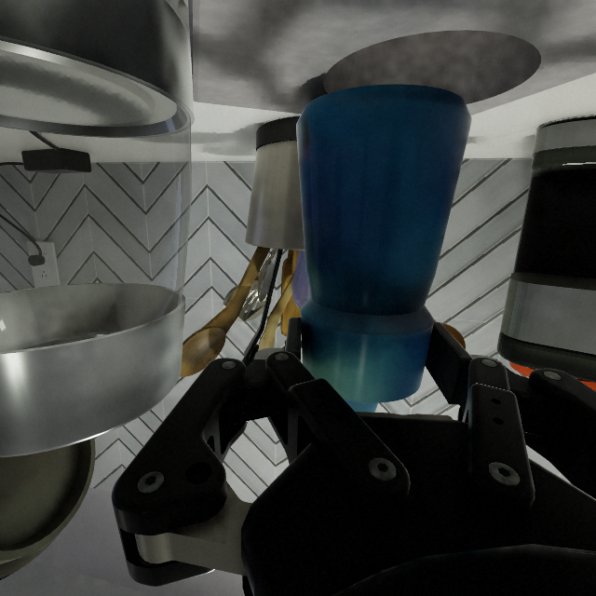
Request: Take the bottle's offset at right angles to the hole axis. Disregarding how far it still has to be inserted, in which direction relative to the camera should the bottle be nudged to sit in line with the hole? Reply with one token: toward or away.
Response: toward
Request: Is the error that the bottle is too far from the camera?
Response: Yes
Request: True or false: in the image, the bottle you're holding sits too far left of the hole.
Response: True
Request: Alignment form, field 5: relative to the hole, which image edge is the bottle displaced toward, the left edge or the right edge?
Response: Left edge
